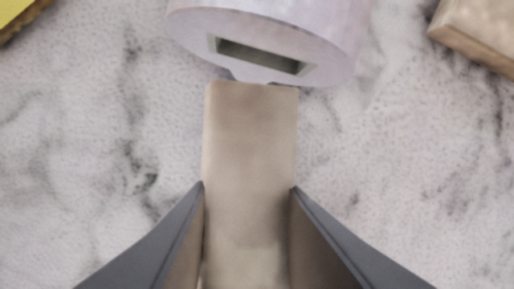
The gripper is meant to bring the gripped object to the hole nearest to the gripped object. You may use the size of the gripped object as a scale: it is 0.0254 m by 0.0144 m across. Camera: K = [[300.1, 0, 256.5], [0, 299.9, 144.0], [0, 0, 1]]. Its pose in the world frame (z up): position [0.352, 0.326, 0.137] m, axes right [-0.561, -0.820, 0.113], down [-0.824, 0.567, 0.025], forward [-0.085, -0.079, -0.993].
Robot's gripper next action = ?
Swing the gripped object's back end 12° to the left, pivoting on its leading end. Turn it 11° anticlockwise, as seen from its back end. Shift the gripped object 2.0 mm away from the viewer. Then push it straight in.
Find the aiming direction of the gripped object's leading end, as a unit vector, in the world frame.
[0.80, -0.60, -0.03]
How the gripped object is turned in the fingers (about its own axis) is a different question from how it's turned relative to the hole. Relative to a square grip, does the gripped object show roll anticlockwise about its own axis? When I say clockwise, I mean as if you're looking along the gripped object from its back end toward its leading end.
no
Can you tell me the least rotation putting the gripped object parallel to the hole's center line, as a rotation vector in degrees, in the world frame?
[-1, -1, -12]
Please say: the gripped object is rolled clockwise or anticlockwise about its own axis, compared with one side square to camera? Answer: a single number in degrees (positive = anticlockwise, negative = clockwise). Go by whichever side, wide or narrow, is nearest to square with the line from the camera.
-15
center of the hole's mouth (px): [259, 57]
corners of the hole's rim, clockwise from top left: [214, 36], [309, 63], [295, 75], [216, 52]
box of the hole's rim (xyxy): [214, 36, 309, 75]
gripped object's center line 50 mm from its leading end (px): [242, 256]
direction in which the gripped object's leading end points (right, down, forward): [0.05, -1.00, 0.01]
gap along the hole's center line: 9.7 mm
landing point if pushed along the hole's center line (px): [258, 55]
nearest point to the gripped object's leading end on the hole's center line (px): [251, 88]
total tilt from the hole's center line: 12°
